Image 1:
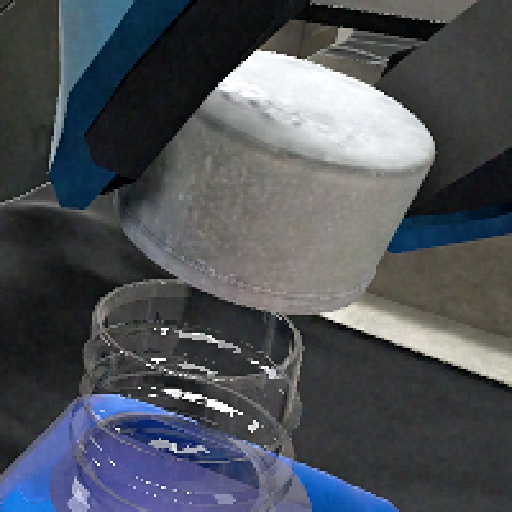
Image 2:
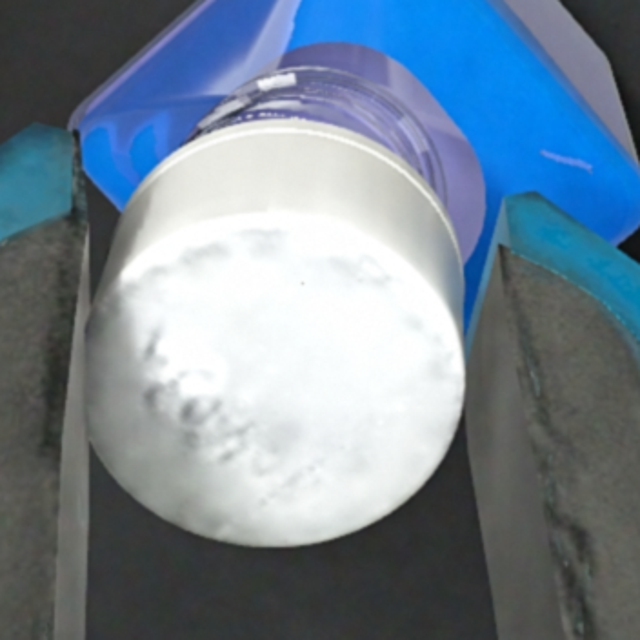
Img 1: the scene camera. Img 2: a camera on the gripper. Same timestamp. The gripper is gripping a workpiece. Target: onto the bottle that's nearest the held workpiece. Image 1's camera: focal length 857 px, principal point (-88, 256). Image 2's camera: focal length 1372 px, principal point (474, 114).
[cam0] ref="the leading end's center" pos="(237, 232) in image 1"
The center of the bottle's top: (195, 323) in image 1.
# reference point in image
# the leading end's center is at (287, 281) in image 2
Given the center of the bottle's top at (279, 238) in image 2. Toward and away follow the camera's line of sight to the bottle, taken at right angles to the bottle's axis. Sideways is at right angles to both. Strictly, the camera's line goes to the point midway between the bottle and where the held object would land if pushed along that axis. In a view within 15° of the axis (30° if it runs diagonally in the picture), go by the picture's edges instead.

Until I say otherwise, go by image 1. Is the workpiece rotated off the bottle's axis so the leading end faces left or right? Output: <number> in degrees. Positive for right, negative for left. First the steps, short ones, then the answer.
Leading end at (237, 232)
20 mm back along its center line: (288, 122)
If it were straight, that would be at (261, 112)
The difference has a component of 27.8 px right
At about 7.22 px/mm, that's 27.8 / 7.22 = 3.9 mm
Its rear end leans asin(3.9 / 20) = 11° that way, so its leading end points left
=> -11
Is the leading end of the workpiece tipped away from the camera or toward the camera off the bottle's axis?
away
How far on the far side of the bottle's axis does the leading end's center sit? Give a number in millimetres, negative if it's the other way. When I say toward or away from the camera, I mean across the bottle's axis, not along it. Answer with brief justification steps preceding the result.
Image 1: leading end at (237, 232), bottle at (195, 323)
Image 2: leading end at (287, 281), bottle at (279, 238)
Let g be the gap along the axis, d the offset away from image 1's camera, and s the offset to the right in image 1
s ≈ 3.7 mm
In image 1 it looks 15.6 mm out along the axis: 0.87 g + 0.49 d - 0.01 s = 15.6
In image 2 it looks 3.6 mm out along the axis: 0.33 g - 0.94 d - 0.02 s = 3.6
Solving: g = 16.8 mm, d = 2.0 mm
=> 2.0
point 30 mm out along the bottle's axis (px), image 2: (225, 315)
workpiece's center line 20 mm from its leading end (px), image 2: (273, 375)
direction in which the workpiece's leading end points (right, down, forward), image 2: [-0.05, -0.36, 0.93]
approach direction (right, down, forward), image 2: [0.05, -0.18, 0.98]
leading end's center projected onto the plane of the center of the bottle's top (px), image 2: (312, 241)
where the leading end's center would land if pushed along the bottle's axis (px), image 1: (219, 321)
